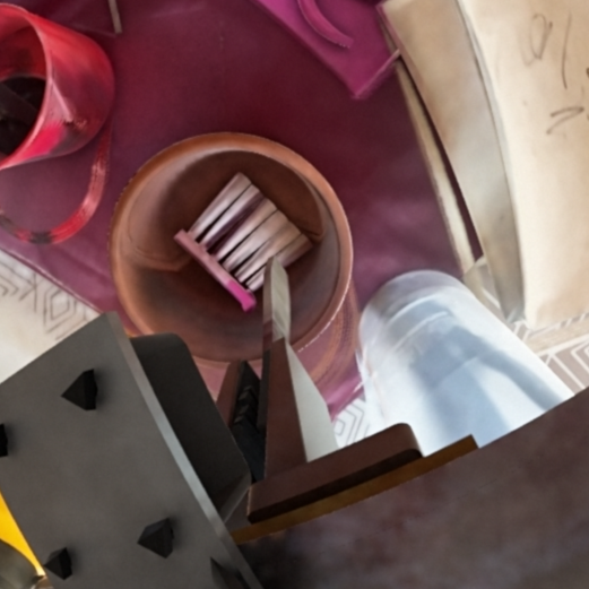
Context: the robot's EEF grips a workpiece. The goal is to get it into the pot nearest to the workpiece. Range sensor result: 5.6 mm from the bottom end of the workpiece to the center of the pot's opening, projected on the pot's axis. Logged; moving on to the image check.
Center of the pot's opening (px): (225, 261)
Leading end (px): (277, 266)
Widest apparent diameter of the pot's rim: 225 px
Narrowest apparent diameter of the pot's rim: 213 px
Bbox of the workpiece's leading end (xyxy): [267, 254, 287, 278]
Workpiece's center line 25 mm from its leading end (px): (277, 287)
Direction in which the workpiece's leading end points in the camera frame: [0.00, -0.47, 0.88]
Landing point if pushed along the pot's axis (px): (278, 263)

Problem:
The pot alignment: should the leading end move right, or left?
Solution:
Left

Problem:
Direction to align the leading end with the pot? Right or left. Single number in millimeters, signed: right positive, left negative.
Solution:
-25.6

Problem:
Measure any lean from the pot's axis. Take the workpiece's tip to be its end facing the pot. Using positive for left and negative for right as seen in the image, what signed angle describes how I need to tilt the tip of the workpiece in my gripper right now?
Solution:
-2°

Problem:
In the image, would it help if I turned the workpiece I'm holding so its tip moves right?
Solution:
Yes

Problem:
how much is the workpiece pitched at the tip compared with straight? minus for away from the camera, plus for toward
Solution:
+3°

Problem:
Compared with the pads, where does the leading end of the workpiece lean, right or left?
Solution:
Right
